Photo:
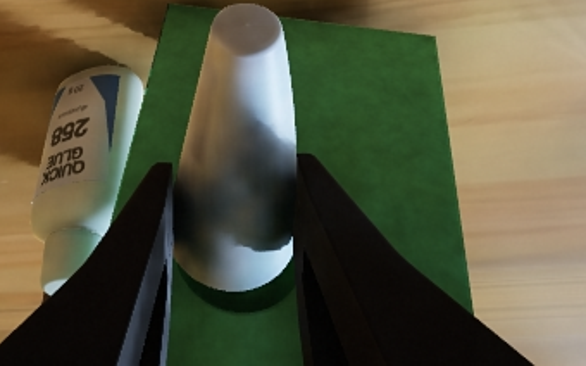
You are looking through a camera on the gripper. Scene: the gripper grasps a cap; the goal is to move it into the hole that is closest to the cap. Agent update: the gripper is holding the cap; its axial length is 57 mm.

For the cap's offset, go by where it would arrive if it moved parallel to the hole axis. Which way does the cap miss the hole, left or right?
left
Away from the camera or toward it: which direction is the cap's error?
Toward the camera.
